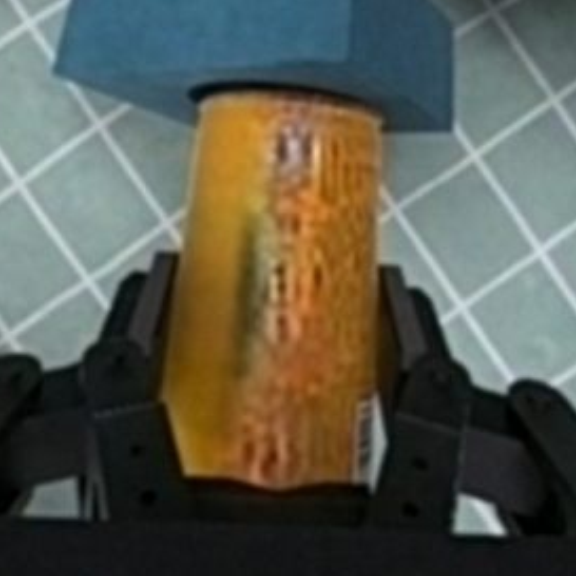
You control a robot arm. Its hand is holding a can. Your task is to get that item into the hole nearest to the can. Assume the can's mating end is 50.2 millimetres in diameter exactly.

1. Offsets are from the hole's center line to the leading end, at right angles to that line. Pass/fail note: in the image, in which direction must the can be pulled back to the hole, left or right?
Left
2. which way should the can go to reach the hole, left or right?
left
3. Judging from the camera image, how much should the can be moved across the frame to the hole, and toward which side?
3 mm toward the left
